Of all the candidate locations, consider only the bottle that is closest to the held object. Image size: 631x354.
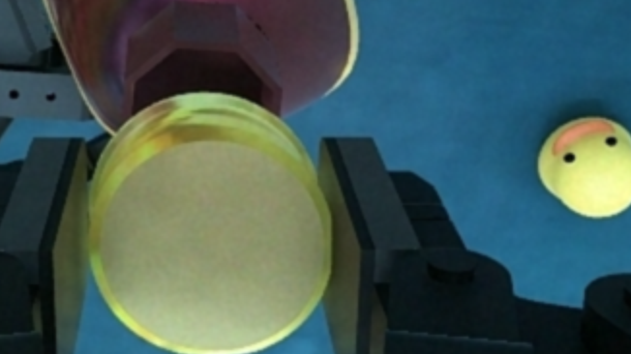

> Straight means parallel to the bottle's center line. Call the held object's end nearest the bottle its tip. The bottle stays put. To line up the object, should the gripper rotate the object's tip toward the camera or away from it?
Rotate the tip 15° toward the camera.

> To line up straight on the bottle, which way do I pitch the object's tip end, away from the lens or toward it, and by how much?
Toward the lens, 15°

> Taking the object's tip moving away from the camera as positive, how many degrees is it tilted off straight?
15°

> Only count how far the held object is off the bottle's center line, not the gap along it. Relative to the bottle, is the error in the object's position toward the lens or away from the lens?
Away from the lens
